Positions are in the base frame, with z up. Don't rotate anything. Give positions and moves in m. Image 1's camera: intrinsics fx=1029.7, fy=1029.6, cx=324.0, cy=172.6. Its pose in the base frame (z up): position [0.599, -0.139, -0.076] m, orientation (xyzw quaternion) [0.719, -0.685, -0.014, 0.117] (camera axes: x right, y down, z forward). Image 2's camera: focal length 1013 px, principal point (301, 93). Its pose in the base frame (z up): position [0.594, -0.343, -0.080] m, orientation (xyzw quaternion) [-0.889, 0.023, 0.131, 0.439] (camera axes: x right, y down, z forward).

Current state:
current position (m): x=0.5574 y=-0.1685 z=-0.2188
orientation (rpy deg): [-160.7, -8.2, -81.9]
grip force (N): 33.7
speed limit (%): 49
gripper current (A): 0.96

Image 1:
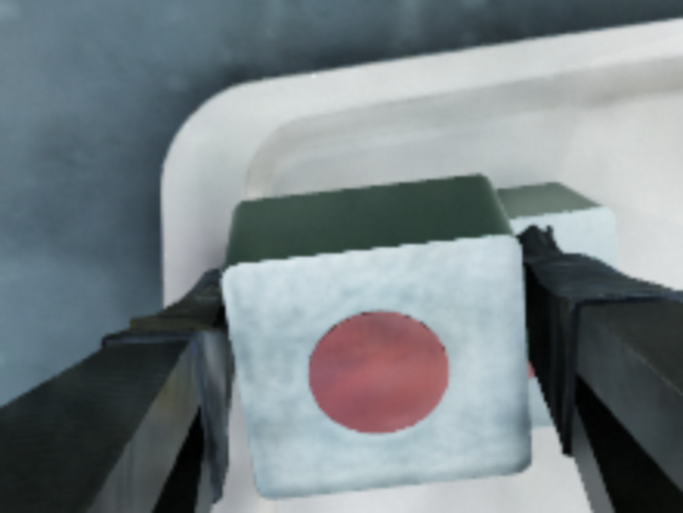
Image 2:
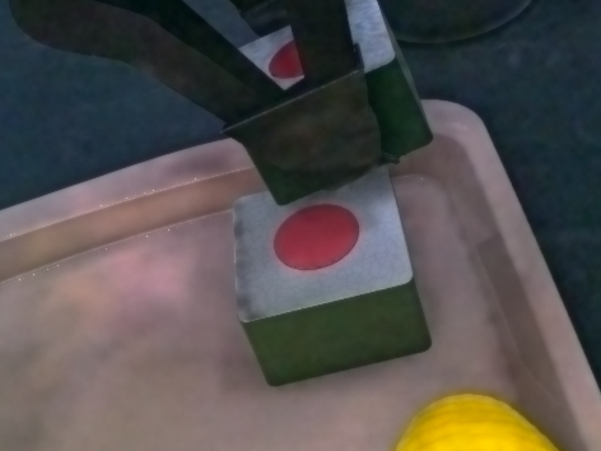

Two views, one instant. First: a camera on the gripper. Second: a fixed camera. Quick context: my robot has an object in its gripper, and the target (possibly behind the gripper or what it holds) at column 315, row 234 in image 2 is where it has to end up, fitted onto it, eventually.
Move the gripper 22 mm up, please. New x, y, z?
x=0.5574 y=-0.1685 z=-0.1968

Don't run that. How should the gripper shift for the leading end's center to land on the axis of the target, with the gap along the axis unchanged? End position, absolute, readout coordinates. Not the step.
x=0.5502 y=-0.1928 z=-0.2188
